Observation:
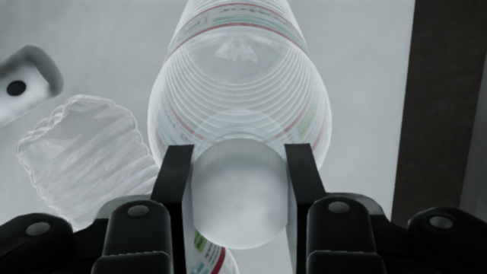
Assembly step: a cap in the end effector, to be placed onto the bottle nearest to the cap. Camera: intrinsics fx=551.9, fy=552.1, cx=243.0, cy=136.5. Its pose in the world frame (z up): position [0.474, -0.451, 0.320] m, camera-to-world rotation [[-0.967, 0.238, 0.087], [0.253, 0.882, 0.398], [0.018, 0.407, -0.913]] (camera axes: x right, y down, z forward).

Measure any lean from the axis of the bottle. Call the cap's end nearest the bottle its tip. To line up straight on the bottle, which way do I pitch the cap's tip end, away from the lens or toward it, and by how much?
Toward the lens, 2°
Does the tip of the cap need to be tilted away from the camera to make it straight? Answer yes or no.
no
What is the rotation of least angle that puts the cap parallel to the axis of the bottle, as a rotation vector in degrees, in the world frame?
[-2, -1, 0]
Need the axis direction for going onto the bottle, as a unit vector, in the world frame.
[0.00, 0.00, -1.00]
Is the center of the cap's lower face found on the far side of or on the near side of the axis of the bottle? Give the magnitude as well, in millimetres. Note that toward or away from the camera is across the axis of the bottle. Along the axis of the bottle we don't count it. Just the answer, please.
Far side, 0.2 mm
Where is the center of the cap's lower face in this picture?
(240, 185)
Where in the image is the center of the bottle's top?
(239, 173)
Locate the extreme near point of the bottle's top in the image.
(238, 126)
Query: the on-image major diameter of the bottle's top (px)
101 px
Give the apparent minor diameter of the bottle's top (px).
88 px
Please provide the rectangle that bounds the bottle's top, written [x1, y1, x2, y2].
[189, 126, 290, 215]
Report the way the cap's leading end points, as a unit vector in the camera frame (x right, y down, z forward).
[0.00, -0.37, 0.93]
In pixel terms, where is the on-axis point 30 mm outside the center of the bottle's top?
(241, 233)
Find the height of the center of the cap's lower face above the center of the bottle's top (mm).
6.6 mm
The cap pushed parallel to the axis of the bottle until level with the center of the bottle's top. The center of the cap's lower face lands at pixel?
(239, 173)
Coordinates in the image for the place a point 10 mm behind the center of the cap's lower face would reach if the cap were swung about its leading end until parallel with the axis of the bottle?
(240, 204)
